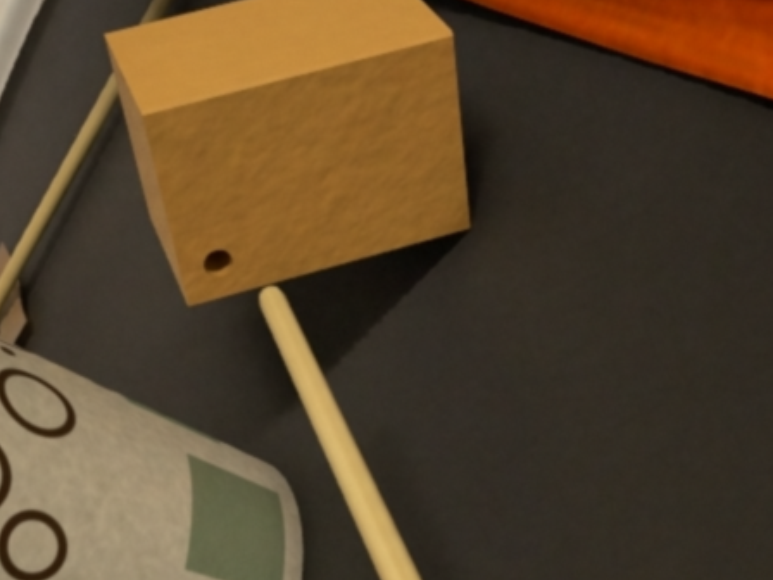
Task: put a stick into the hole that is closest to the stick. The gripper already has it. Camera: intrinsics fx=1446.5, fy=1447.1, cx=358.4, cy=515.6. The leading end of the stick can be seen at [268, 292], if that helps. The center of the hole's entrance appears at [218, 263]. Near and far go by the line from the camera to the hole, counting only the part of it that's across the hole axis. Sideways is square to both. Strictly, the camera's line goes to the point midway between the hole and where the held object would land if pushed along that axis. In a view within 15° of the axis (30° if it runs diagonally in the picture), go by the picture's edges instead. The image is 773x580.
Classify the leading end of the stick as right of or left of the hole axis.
right
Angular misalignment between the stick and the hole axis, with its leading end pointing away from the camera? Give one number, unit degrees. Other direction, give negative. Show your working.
Leading end at [268, 292]
30 mm back along its center line: [336, 439]
If it were straight, that would be at [329, 409]
The difference has a component of 32.8 px away from the camera
At about 6.29 px/mm, that's 32.8 / 6.29 = 5.2 mm
Its tail end leans asin(5.2 / 30) = 10° that way, so its leading end points towards the camera
Answer: -10
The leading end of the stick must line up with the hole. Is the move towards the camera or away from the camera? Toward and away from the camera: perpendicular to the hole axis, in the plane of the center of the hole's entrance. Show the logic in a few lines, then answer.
Leading end at [268, 292], hole at [218, 263]
Gap along the axis ≈ 27.9 mm
Pushed straight in, it lands at [223, 204]
Its miss has a component of 50.7 px towards the camera
Scale that way ≈ 5.71 px/mm
Offset = 50.7 / 5.71 = 8.9 mm
Answer: away
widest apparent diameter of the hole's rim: 30 px
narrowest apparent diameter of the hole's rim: 26 px
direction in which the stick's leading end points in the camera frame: [-0.33, -0.72, 0.62]
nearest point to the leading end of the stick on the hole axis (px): [261, 354]
